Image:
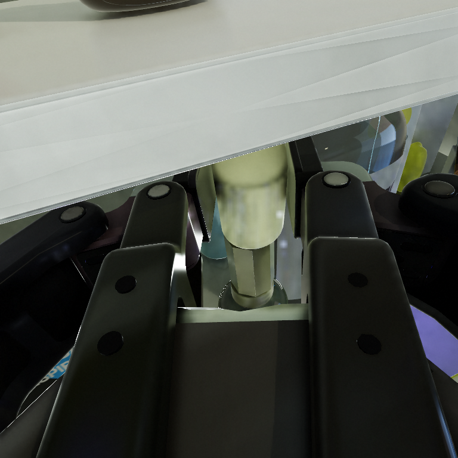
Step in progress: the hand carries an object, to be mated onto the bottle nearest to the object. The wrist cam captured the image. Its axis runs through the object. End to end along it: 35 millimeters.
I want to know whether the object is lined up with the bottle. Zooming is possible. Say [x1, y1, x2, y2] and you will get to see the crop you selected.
[160, 70, 350, 260]
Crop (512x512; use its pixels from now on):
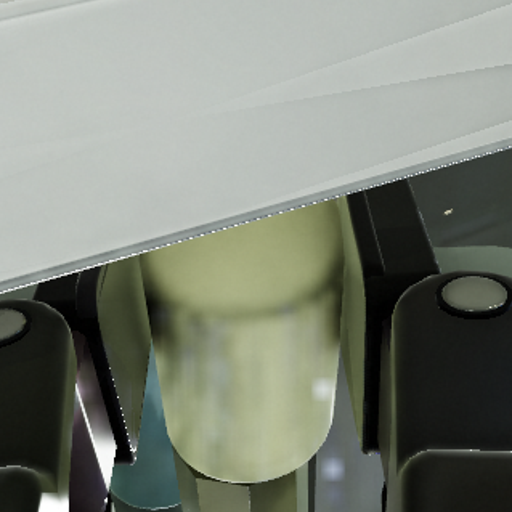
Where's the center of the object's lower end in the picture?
x=249, y=416
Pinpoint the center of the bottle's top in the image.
x=239, y=437
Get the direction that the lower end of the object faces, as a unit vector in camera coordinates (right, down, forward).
[0.11, 0.59, 0.80]
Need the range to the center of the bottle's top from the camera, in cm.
12.5 cm
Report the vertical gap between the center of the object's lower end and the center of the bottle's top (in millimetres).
4.1 mm
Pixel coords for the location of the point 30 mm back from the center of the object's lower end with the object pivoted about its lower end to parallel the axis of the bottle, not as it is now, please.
x=236, y=238
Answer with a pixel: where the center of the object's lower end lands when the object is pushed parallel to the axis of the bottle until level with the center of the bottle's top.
x=250, y=436
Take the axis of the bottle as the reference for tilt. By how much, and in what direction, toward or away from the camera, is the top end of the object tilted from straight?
11° toward the camera
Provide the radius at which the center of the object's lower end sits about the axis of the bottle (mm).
1.7 mm
